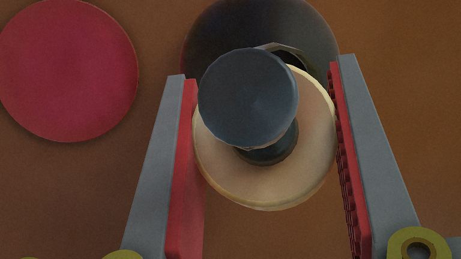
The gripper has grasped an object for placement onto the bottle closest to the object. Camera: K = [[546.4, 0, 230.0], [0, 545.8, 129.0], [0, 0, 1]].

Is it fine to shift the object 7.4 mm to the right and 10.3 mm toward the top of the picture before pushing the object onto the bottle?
No. Tilt the object's tail end 11 degrees to the right and 23 degrees toward the bottom of the picture, pivoting on its leading end. Then make that move, and guide it straight on.
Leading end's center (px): [269, 145]
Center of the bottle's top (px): [279, 91]
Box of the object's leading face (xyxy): [205, 83, 335, 211]
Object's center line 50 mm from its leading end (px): [251, 105]
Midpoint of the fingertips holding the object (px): [264, 101]
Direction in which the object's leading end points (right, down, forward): [0.14, 0.19, 0.97]
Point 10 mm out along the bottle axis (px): [283, 96]
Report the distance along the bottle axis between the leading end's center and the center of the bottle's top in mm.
Unclear when looking along the axis: probably 22 to 43 mm. A side view would help.
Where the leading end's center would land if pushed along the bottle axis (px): [257, 121]
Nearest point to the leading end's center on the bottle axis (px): [296, 110]
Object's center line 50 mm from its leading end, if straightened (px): [299, 206]
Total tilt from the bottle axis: 26 degrees
